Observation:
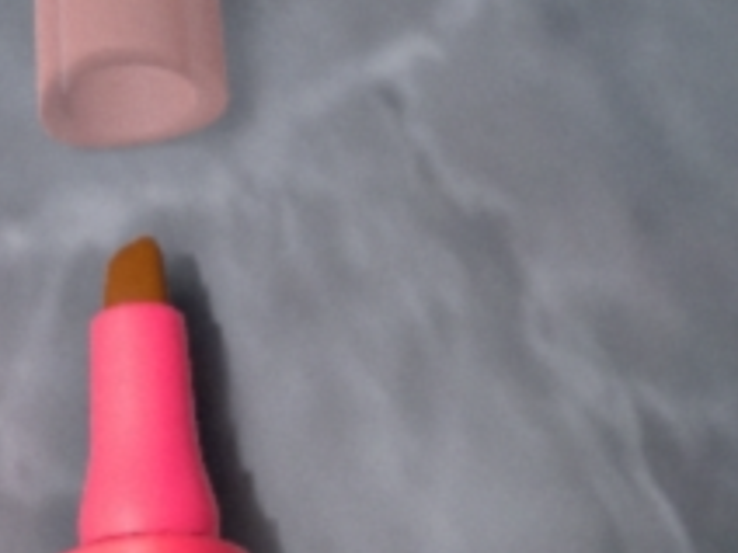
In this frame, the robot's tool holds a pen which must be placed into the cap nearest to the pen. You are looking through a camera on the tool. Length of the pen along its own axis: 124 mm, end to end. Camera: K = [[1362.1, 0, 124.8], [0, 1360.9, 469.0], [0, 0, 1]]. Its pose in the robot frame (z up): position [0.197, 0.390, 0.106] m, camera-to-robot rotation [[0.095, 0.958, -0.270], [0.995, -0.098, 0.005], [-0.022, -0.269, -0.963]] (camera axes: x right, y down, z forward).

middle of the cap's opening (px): (128, 103)
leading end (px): (138, 236)
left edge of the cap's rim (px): (62, 107)
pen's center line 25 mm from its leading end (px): (155, 538)
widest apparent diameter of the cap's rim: 131 px
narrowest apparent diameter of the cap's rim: 68 px
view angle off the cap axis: 60°
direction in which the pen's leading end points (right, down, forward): [-0.05, -0.96, 0.27]
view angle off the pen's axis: 64°
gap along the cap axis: 11 mm
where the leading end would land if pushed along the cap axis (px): (130, 116)

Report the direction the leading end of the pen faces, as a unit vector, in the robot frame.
[-1.00, 0.05, 0.00]

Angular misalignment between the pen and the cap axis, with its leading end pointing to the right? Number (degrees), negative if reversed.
0

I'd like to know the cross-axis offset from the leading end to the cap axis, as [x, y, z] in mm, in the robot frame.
[0.0, -0.1, 2.1]

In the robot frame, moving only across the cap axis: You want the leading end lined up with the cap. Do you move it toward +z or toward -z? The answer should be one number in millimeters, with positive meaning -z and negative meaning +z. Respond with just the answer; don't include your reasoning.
-2

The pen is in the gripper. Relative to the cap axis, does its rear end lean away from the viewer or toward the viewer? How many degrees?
toward, 1°

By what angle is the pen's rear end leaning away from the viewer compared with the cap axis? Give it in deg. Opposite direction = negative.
-1

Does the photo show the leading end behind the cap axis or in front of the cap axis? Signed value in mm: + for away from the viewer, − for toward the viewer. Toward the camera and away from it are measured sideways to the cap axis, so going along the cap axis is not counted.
2

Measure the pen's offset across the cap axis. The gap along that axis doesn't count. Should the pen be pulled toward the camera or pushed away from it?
pulled
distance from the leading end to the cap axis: 2 mm
